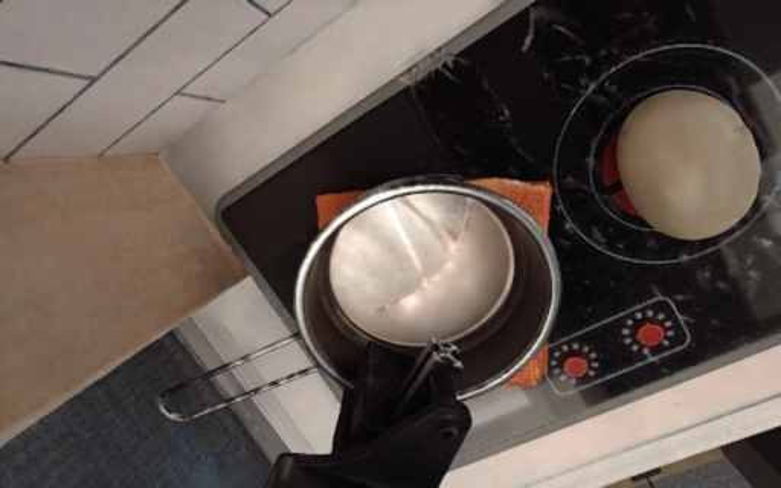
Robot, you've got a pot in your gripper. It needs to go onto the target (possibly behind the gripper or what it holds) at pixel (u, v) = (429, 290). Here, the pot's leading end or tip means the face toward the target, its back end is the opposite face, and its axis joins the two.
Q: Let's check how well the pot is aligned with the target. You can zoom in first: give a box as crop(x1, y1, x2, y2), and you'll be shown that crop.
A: crop(160, 0, 620, 460)
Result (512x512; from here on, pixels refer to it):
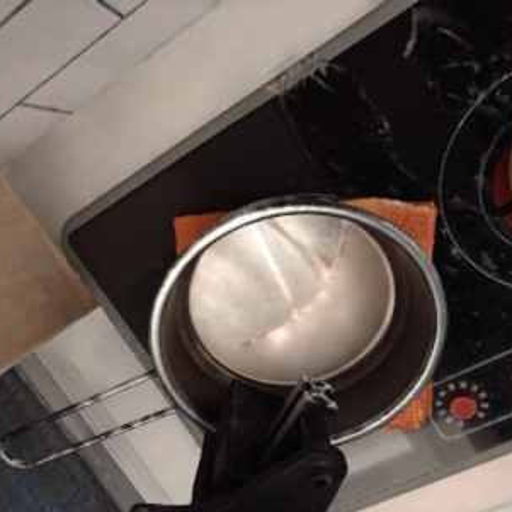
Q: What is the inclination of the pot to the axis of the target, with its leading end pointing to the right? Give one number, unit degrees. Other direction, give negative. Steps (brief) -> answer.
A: Leading end at (290, 302)
20 mm back along its center line: (295, 330)
If it were straight, that would be at (286, 321)
The difference has a component of 10.2 px to the right
At about 2.86 px/mm, that's 10.2 / 2.86 = 3.6 mm
Its back end leans asin(3.6 / 20) = 10° that way, so its leading end points to the left
Answer: -10
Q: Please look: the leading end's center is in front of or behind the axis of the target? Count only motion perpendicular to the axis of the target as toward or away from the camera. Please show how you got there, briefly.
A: Leading end at (290, 302), target at (300, 323)
Gap along the axis ≈ 16.8 mm
Pushed straight on, it lands at (292, 290)
Its miss has a component of 31.3 px toward the viewer
Scale that way ≈ 2.17 px/mm
Offset = 31.3 / 2.17 = 14.4 mm
Answer: In front
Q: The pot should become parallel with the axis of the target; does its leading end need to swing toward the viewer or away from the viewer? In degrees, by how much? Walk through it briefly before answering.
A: Leading end at (290, 302)
20 mm back along its center line: (295, 330)
If it were straight, that would be at (286, 321)
The difference has a component of 8.6 px away from the viewer
At about 2.65 px/mm, that's 8.6 / 2.65 = 3.2 mm
Its back end leans asin(3.2 / 20) = 9° that way, so its leading end points toward the viewer
Answer: Away, 9 degrees
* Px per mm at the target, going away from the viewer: 2.1
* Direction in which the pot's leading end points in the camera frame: [-0.03, -0.42, 0.90]
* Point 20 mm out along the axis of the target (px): (298, 341)
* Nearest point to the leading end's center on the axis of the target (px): (298, 338)
